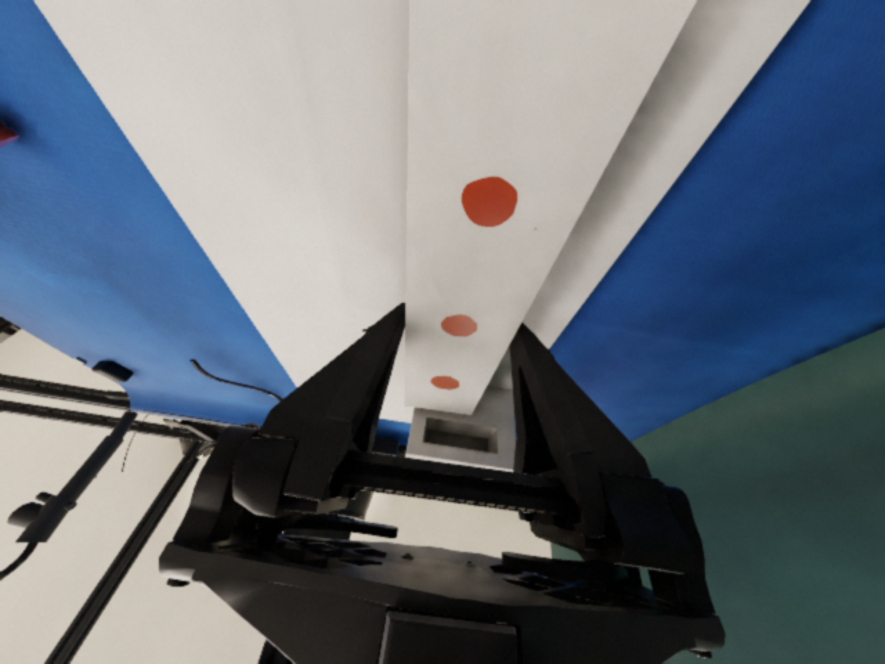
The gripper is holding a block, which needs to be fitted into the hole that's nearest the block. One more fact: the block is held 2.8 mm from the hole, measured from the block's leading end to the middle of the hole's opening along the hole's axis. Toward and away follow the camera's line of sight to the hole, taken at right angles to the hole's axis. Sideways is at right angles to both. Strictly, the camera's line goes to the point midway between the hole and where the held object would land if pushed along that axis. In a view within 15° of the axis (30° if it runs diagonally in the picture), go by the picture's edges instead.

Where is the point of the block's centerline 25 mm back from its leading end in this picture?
(442, 387)

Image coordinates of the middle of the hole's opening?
(461, 435)

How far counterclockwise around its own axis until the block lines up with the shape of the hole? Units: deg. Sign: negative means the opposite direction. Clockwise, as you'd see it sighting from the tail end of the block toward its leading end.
-1

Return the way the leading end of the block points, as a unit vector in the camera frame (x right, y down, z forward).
[-0.12, 0.61, 0.79]

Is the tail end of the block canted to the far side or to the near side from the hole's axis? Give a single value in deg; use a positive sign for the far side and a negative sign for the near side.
-1

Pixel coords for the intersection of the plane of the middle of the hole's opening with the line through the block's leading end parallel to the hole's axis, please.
(438, 402)

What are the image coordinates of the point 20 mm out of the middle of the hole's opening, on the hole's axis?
(466, 426)

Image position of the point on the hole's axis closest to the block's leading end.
(461, 433)

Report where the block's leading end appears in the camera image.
(438, 401)

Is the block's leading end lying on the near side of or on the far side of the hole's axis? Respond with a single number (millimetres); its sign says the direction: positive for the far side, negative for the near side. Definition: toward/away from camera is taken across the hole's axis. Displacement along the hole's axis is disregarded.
16.7
